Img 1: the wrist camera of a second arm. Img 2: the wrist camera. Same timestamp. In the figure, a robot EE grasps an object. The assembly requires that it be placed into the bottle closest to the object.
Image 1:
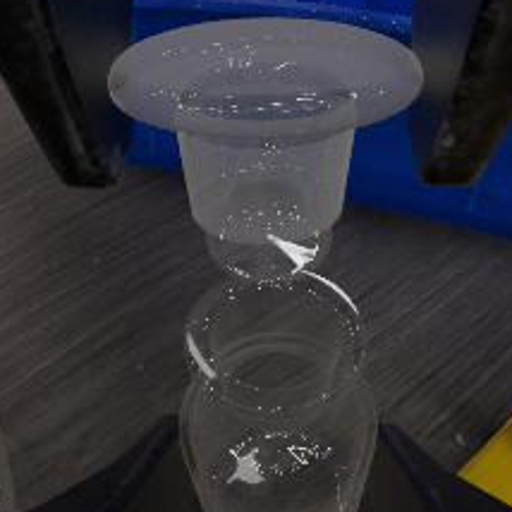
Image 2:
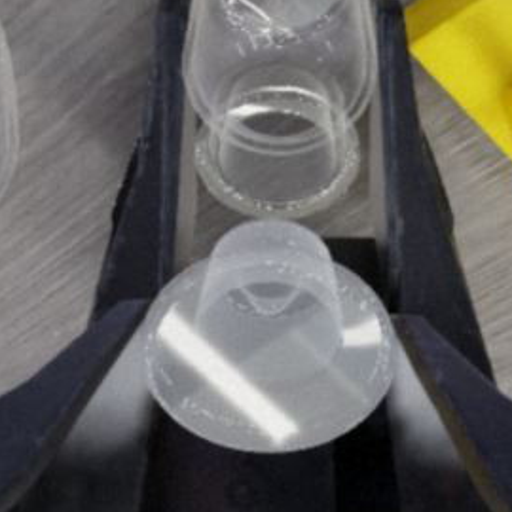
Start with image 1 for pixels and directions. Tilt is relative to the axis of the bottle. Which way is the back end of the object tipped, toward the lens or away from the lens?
Away from the lens
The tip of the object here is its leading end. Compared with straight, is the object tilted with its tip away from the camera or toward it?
It's tilted with its tip toward the camera.
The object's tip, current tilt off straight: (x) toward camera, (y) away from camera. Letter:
x
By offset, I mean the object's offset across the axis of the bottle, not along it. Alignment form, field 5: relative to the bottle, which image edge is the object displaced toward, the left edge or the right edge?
Left edge
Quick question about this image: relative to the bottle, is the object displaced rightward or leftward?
It's displaced leftward.
